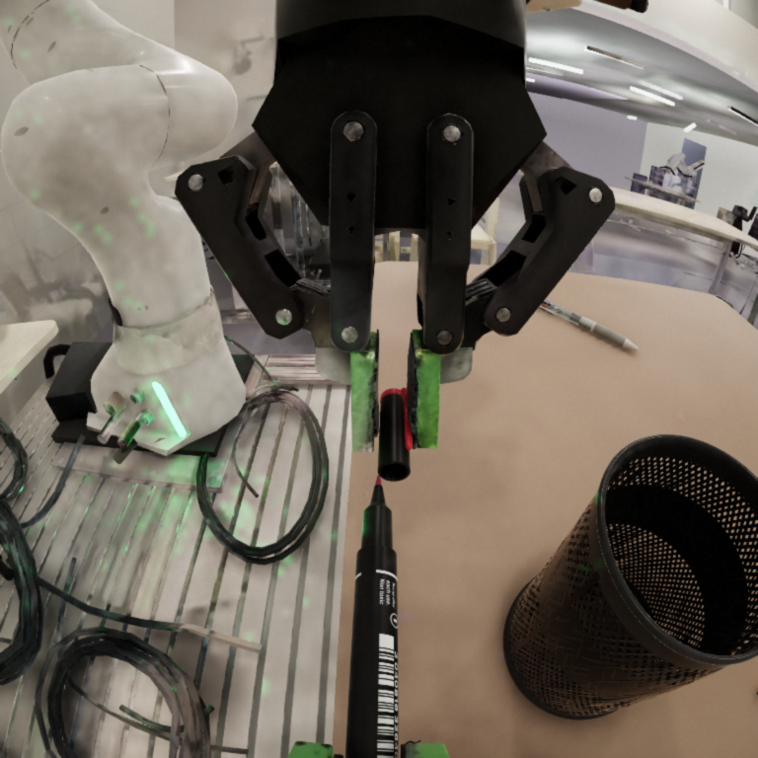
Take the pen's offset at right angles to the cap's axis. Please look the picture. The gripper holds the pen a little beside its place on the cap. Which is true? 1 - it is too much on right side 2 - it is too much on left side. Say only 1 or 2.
2
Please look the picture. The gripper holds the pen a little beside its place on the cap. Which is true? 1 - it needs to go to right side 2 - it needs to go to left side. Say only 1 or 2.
1
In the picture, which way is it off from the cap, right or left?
left
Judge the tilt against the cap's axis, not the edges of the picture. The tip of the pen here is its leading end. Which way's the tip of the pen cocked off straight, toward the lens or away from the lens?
Away
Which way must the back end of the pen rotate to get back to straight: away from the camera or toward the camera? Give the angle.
Away from the camera, 7°
